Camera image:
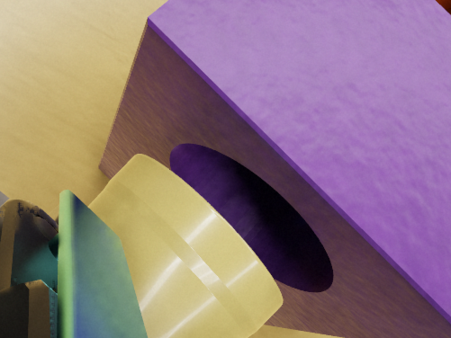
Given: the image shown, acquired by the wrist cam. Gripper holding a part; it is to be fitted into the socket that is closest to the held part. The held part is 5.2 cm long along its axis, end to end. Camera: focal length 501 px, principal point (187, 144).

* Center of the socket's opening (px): (244, 220)
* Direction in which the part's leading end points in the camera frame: [0.71, -0.66, 0.25]
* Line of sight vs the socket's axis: 71 degrees

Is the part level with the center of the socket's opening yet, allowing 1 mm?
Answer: No
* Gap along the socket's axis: 9.9 mm
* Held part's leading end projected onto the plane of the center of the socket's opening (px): (233, 198)
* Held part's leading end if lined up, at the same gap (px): (217, 251)

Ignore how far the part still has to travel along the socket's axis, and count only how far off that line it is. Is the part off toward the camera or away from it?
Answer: toward

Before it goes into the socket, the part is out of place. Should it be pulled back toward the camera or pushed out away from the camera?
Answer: Pushed out

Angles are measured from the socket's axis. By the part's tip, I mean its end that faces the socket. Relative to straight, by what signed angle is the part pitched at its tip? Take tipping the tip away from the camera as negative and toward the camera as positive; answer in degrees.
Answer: +6°

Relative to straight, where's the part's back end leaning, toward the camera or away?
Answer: It's leaning away from the camera.
